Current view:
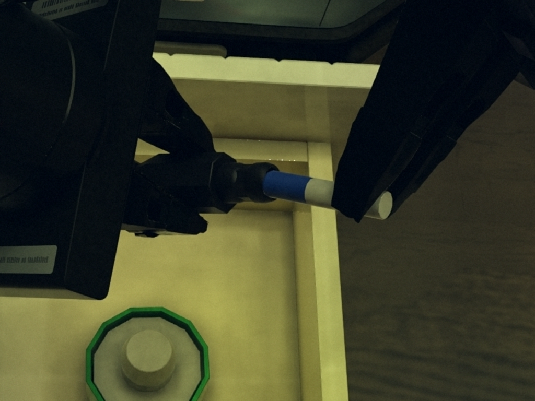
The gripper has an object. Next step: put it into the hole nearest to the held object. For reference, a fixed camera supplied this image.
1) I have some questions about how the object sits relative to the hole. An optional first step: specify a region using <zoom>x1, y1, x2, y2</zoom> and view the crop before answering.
<zoom>230, 100, 380, 250</zoom>
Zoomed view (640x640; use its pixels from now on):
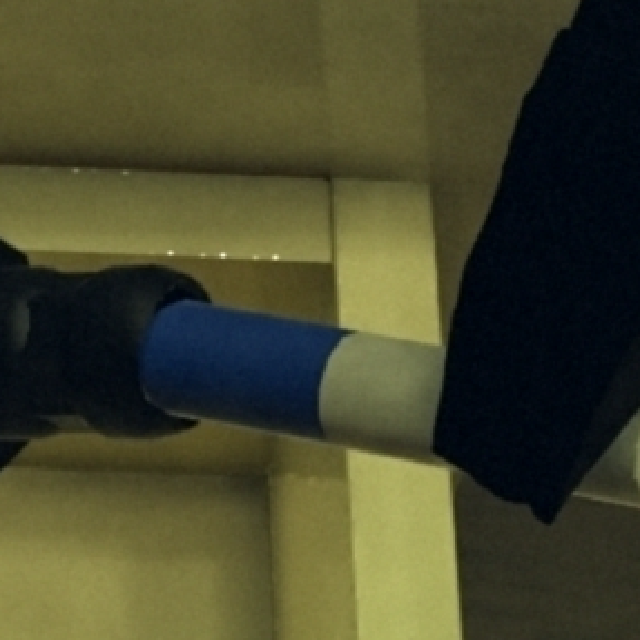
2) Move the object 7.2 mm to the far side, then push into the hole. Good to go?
No. Swing the object's tail end 9.2° toward the top of the picture and 3.8° to the far side, pivoting on its leading end. Then make that move, and slide it straight in.
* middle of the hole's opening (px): [184, 353]
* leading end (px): [165, 354]
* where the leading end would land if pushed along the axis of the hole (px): [139, 354]
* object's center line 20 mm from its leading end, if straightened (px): [395, 353]
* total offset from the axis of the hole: 7.2 mm
